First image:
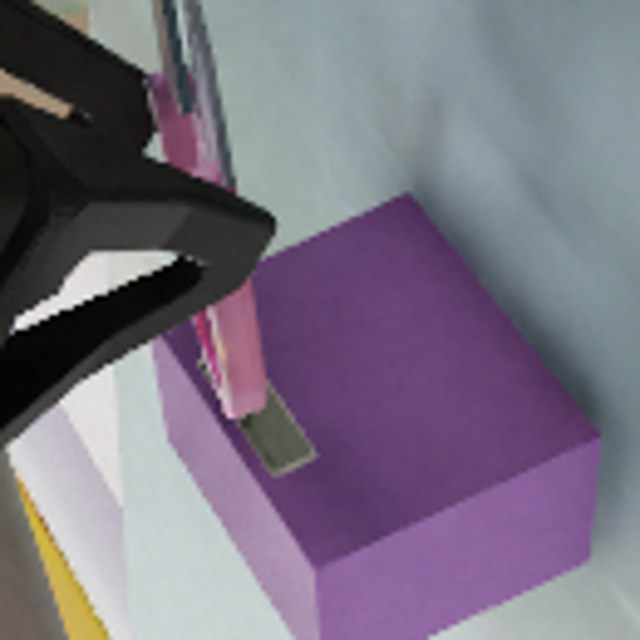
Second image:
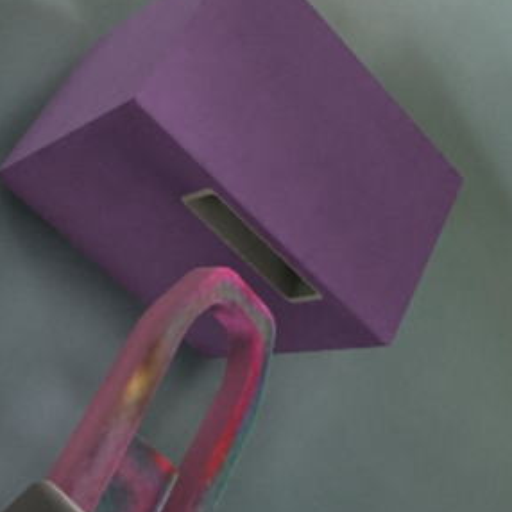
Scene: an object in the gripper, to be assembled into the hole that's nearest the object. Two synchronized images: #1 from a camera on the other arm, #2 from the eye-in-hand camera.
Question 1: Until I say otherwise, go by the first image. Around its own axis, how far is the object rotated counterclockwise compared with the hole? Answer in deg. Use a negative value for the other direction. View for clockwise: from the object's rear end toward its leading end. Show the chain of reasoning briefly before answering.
Across its leading end, its midline runs from (215, 389) to (253, 377)
Matched to the hole, that would run from (217, 392) to (252, 375)
So it's rolled about 10° clockwise
So: -10

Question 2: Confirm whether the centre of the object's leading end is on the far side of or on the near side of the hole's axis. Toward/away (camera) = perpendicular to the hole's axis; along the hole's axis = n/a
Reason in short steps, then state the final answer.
The first image: leading end at (234, 383), hole at (256, 407)
The second image: leading end at (239, 291), hole at (252, 248)
Let g be the gap along the axis, d the offset away from the first image's camera, and s the offset to the right in the first image
s ≈ -3.3 mm
In the first image it looks 4.7 mm out along the axis: 0.58 g + 0.81 d + 0.01 s = 4.7
In the second image it looks 7.4 mm out along the axis: 0.87 g + 0.38 d + 0.31 s = 7.4
Solving: g = 10.4 mm, d = -1.6 mm
So: Near side

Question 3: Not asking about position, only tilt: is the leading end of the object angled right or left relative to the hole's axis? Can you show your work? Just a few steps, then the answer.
Leading end at (234, 383)
50 mm back along its center line: (202, 198)
If it were straight, that would be at (211, 199)
The difference has a component of 9.0 px left
At about 6.32 px/mm, that's 9.0 / 6.32 = 1.4 mm
Its rear end leans asin(1.4 / 50) = 2° that way, so its leading end points right
So: Right

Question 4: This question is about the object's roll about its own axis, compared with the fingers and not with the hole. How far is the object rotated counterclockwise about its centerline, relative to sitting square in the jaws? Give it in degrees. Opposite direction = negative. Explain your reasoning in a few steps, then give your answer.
Across its leading end, its midline runs from (215, 389) to (253, 377)
Square in the fingers, that would run from (217, 393) to (251, 374)
So it's rolled about 15° clockwise
So: -15

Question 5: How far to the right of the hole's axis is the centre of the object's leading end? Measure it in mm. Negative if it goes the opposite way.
-3.3

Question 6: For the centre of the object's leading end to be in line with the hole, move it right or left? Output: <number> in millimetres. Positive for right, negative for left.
3.3

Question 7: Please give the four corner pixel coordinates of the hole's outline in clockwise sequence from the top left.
(200, 364), (241, 345), (314, 452), (271, 472)

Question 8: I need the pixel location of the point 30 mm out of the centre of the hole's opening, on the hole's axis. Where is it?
(244, 305)

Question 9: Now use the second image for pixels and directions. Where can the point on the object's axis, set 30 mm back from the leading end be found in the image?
(159, 446)

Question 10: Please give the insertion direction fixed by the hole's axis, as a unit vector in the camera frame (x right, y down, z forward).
[0.47, -0.77, 0.43]

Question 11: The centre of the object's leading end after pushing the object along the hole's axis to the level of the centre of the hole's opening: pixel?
(265, 244)

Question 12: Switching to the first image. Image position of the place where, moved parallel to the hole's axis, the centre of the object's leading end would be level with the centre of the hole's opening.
(238, 417)

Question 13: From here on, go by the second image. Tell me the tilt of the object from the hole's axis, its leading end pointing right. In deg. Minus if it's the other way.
-2
